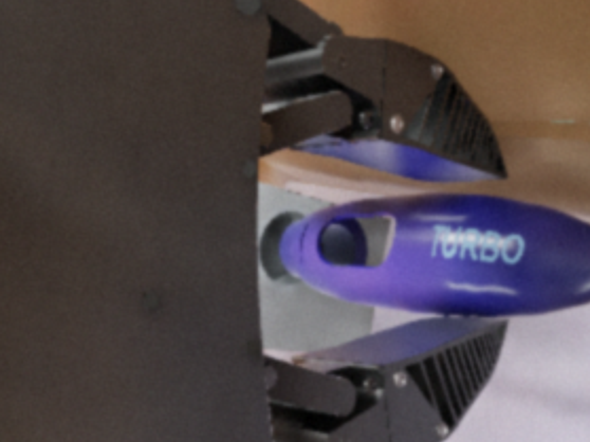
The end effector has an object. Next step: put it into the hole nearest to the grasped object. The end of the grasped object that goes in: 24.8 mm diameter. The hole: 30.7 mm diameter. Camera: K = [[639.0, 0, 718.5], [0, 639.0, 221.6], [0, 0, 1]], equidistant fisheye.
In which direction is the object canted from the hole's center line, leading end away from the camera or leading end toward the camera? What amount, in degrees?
Away, 6 degrees
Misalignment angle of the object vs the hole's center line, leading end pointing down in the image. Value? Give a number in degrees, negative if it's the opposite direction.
5
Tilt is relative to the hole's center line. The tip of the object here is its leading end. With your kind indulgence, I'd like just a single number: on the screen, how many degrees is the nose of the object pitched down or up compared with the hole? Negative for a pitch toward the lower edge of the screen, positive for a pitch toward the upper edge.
-5°
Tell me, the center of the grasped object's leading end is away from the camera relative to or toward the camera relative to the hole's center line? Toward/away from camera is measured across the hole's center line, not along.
Away
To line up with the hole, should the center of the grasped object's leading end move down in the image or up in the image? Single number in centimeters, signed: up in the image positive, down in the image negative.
-0.12
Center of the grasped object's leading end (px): (303, 249)
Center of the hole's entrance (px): (289, 248)
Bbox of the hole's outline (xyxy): [259, 211, 318, 285]
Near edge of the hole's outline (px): (260, 240)
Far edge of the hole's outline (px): (317, 256)
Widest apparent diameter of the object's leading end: 58 px
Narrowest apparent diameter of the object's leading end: 48 px
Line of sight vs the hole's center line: 32 degrees
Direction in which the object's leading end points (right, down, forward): [-0.90, 0.01, 0.43]
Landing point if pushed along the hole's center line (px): (300, 248)
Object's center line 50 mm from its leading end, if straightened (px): (371, 266)
